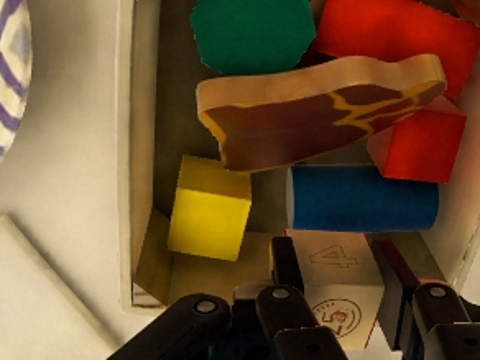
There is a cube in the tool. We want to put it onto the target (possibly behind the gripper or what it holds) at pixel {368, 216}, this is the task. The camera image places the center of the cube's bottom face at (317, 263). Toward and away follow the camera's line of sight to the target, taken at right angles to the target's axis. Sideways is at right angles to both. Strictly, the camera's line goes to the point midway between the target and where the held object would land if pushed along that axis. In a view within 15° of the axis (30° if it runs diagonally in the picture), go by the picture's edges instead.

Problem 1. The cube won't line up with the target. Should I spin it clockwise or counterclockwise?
Spin it 6° counterclockwise.
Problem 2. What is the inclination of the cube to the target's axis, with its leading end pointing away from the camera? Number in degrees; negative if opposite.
-2
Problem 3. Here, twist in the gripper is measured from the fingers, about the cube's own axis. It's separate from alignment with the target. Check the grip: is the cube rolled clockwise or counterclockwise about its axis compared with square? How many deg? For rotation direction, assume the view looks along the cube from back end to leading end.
Clockwise, 5°
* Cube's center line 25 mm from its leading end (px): (329, 309)
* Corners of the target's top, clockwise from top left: (294, 205), (440, 202), (436, 225), (292, 230)
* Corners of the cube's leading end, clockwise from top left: (283, 227), (365, 232), (348, 294), (271, 291)
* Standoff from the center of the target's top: 24.0 mm
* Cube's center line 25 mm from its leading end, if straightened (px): (328, 308)
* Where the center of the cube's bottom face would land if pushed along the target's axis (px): (308, 227)
